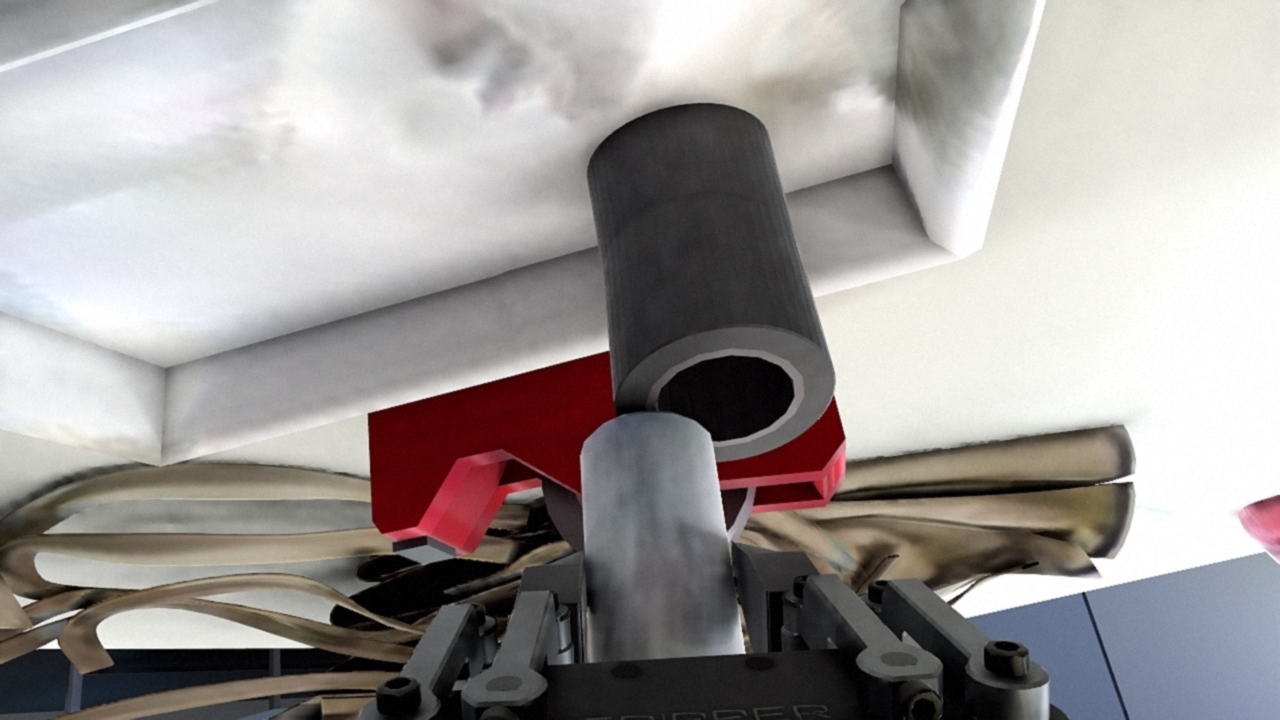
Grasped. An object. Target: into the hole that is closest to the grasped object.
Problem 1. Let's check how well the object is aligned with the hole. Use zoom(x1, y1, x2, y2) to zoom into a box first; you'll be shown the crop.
zoom(430, 210, 940, 720)
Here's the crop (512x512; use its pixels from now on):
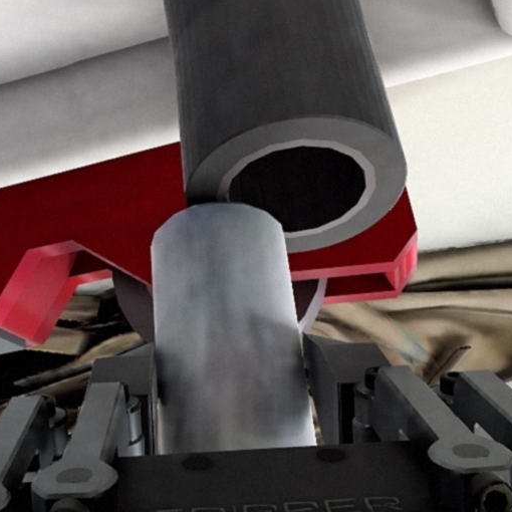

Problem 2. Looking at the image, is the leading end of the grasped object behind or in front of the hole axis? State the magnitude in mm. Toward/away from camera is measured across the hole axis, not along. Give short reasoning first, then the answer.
Leading end at (217, 235), hole at (296, 191)
Gap along the axis ≈ 2.3 mm
Pushed straight in, it lands at (216, 228)
Its miss has a component of 25.1 px away from the viewer
Scale that way ≈ 2.22 px/mm
Offset = 25.1 / 2.22 = 11.3 mm
=> Behind, 11.3 mm

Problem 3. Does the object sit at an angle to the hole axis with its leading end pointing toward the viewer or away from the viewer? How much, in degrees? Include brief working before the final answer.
If it were straight, the object would be seen about 55° from end-on
It's seen about 57° from end-on
Its back end leans 57 - 55 = 2° away from the viewer, so its leading end points toward the viewer
=> Toward, 2°

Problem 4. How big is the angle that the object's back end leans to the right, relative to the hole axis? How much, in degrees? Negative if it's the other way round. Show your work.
Leading end at (217, 235)
50 mm back along its center line: (235, 412)
If it were straight, that would be at (235, 410)
The difference has a component of 1.3 px to the left
At about 4.25 px/mm, that's 1.3 / 4.25 = 0.3 mm
Its back end leans asin(0.3 / 50) = 0° that way
=> 0
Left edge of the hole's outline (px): (226, 201)
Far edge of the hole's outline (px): (299, 231)
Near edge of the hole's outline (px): (292, 146)
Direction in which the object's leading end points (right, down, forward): [-0.08, -0.78, 0.62]
